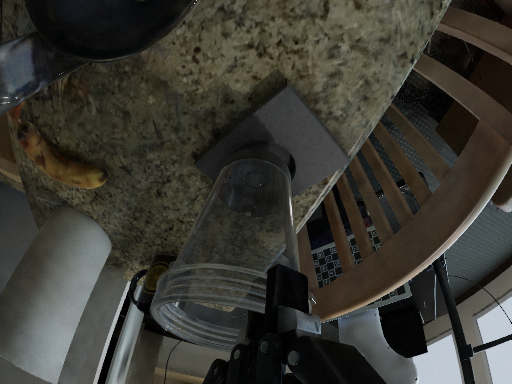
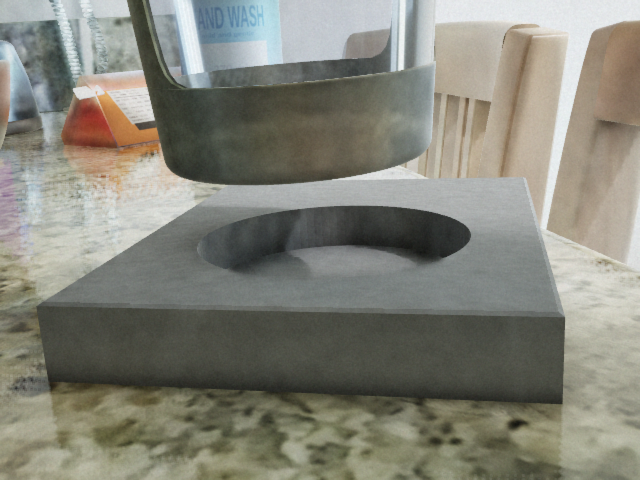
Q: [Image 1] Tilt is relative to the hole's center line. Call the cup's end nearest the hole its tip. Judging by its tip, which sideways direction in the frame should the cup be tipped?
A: Left
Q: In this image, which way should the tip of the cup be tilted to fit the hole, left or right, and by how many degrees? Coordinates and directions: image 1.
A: Left, 2.0 degrees
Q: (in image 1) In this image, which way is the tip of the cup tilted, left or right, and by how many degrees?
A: Right, 2.0 degrees
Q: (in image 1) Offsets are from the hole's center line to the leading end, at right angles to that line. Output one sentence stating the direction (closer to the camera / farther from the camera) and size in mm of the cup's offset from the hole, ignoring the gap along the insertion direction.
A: The cup is 5.8 mm closer to the camera.
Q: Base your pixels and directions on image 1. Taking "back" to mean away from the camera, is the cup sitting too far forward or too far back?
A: too far forward
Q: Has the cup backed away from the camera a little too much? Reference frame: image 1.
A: No
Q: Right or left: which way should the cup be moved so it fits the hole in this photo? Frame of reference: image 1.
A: right
